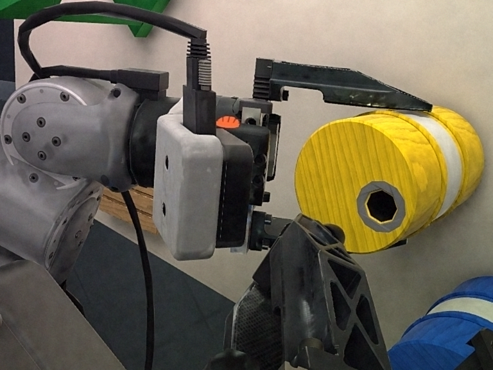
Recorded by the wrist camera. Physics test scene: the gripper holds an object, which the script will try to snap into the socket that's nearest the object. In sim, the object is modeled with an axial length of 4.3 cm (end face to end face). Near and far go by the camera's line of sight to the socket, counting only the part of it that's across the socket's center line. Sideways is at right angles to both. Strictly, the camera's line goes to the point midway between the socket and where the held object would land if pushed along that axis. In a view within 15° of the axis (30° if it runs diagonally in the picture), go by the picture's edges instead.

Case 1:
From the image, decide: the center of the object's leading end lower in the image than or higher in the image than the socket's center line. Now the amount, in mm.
2.7 mm lower
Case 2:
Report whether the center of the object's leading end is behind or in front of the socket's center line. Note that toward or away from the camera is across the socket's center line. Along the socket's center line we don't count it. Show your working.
Leading end at [334, 236], socket at [380, 206]
Gap along the axis ≈ 29.8 mm
Pushed straight in, it lands at [370, 218]
Its miss has a component of 13.9 px away from the viewer
Scale that way ≈ 2.07 px/mm
Offset = 13.9 / 2.07 = 6.7 mm
=> behind
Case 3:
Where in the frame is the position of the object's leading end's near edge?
[345, 231]
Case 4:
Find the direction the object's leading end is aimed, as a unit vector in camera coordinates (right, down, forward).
[0.60, -0.15, 0.78]
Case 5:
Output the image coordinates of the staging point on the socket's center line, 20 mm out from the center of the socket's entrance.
[357, 217]
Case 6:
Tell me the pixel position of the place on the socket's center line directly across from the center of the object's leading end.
[344, 223]
